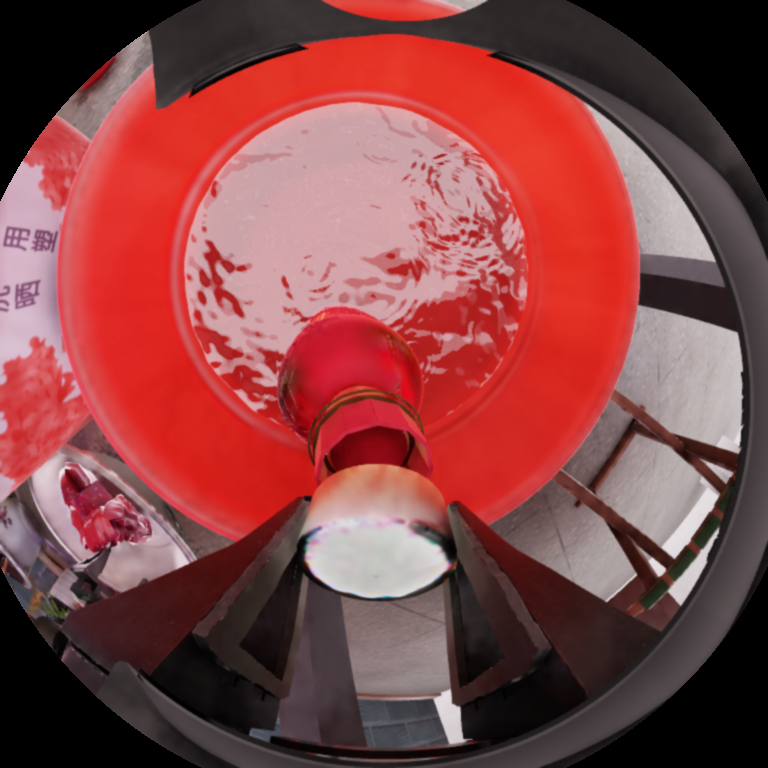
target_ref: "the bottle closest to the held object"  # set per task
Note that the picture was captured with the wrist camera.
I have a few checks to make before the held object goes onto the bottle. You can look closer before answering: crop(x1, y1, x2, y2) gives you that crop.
crop(250, 390, 490, 630)
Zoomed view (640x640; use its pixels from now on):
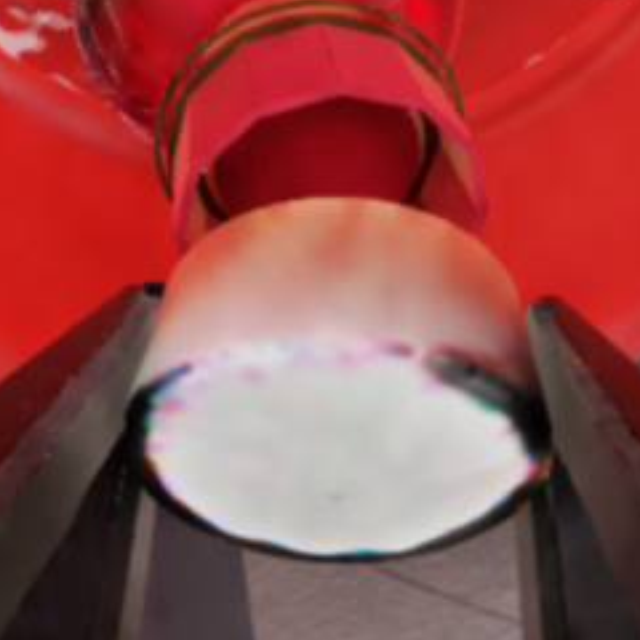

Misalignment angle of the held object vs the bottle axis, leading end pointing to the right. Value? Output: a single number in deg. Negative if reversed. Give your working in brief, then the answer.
Leading end at [341, 332]
20 mm back along its center line: [335, 461]
If it were straight, that would be at [375, 456]
The difference has a component of 39.4 px to the left
At about 9.21 px/mm, that's 39.4 / 9.21 = 4.3 mm
Its tail end leans asin(4.3 / 20) = 12° that way, so its leading end points to the right
Answer: 12

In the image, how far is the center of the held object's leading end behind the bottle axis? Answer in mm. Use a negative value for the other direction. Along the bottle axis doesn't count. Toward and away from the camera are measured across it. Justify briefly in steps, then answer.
Leading end at [341, 332], bottle at [337, 227]
Gap along the axis ≈ 6.6 mm
Pushed straight on, it lands at [332, 298]
Its miss has a component of 68.1 px away from the viewer
Scale that way ≈ 5.69 px/mm
Offset = 68.1 / 5.69 = 12.0 mm
Answer: 12.0
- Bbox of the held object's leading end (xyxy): [164, 193, 520, 433]
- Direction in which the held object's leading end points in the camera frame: [0.02, -0.37, 0.93]
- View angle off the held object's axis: 47°
